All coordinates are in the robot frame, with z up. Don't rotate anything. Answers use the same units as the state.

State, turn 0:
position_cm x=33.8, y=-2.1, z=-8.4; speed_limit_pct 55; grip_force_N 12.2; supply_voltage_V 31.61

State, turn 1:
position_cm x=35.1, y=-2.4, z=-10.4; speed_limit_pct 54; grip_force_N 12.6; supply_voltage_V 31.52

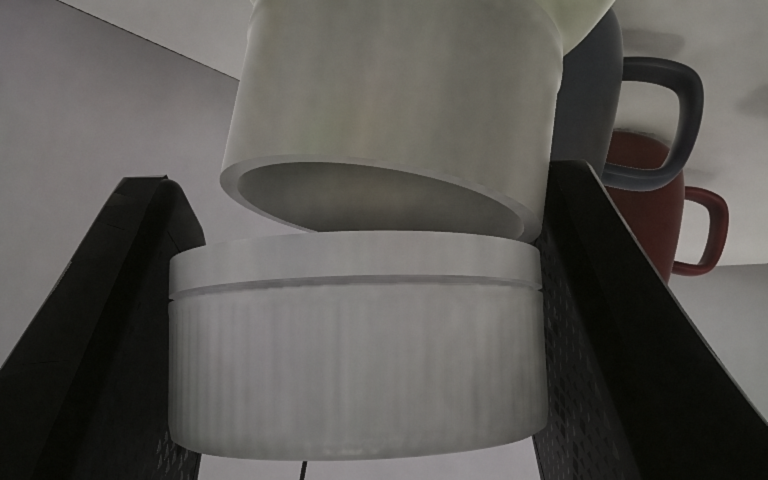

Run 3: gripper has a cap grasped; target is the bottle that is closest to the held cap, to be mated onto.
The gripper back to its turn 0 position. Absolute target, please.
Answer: x=33.8, y=-2.1, z=-8.4
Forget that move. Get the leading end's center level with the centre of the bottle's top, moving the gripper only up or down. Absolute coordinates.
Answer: x=35.1, y=-2.4, z=-10.9
